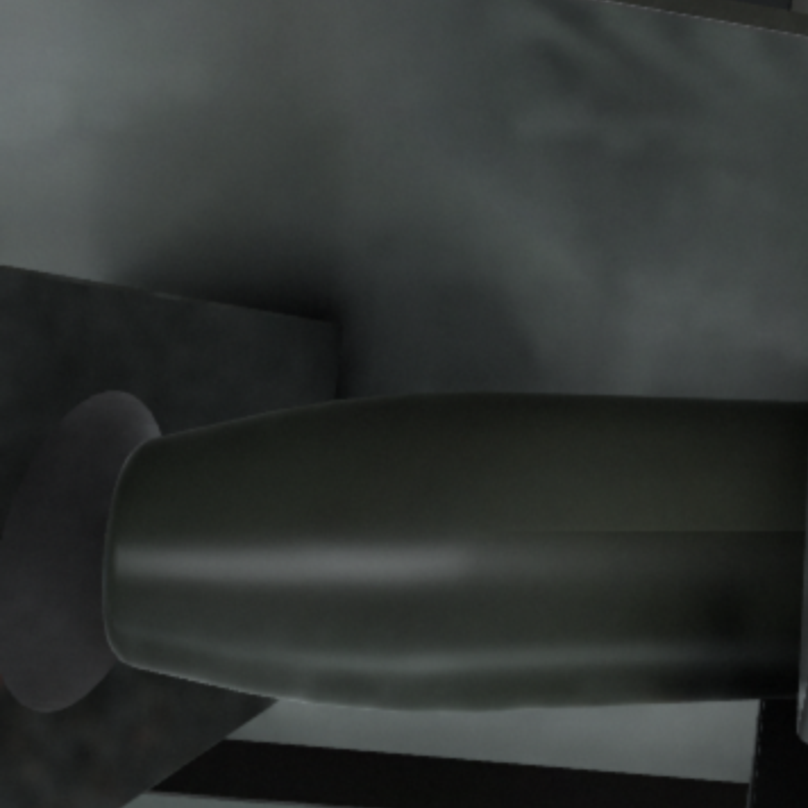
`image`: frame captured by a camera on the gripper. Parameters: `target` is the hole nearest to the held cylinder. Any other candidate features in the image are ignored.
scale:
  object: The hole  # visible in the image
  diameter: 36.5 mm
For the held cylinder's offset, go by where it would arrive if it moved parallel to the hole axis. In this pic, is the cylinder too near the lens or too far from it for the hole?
Too near
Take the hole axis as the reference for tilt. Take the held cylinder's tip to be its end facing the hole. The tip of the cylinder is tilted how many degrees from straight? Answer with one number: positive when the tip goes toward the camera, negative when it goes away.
+12°
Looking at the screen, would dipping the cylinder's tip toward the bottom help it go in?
No
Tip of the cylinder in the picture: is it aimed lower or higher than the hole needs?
lower
